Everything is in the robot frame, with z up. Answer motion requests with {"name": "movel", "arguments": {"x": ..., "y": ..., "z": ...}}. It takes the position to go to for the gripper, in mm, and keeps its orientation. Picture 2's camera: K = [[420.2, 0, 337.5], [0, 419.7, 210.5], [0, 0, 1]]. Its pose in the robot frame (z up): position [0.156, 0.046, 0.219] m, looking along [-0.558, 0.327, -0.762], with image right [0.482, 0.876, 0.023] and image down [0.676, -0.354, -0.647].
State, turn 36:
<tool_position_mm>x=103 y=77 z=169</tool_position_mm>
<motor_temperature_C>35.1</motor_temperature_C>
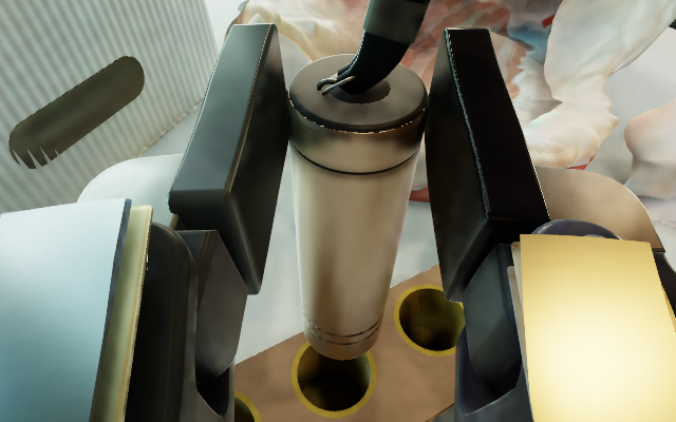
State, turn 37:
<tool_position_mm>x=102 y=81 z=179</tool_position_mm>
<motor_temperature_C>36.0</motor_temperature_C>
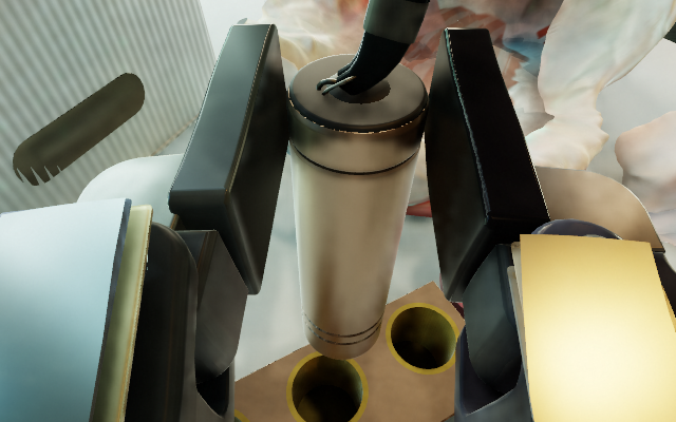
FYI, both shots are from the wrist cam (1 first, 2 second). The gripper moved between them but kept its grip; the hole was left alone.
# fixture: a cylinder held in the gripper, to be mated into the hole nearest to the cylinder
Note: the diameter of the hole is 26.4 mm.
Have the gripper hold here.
{"name": "movel", "arguments": {"x": 102, "y": 81, "z": 179}}
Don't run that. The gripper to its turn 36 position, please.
{"name": "movel", "arguments": {"x": 103, "y": 77, "z": 169}}
